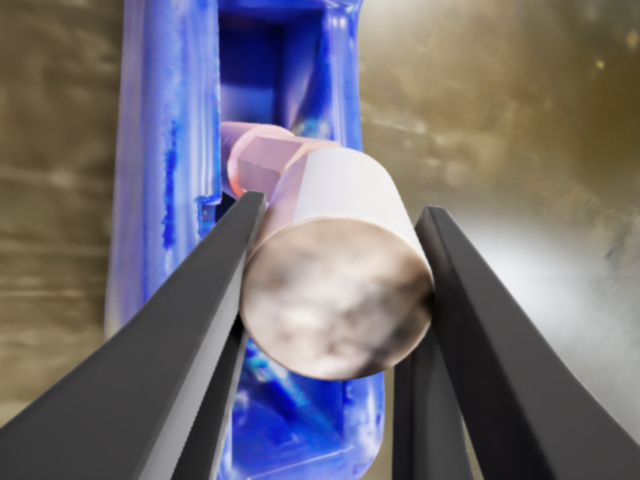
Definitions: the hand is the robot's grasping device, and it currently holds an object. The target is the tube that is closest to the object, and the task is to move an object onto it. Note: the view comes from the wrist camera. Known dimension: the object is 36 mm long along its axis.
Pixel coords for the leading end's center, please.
(335, 209)
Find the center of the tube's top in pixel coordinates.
(321, 186)
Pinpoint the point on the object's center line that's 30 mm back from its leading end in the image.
(335, 284)
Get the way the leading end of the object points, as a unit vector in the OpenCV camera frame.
[0.03, -0.42, 0.90]
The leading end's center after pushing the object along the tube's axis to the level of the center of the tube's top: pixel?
(317, 201)
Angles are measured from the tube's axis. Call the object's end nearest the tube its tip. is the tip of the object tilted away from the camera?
yes
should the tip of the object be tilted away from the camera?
no
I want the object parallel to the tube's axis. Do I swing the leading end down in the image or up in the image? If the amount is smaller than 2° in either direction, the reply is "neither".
Down
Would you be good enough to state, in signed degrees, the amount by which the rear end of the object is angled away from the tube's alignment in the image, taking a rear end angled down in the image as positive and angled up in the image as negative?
+18°
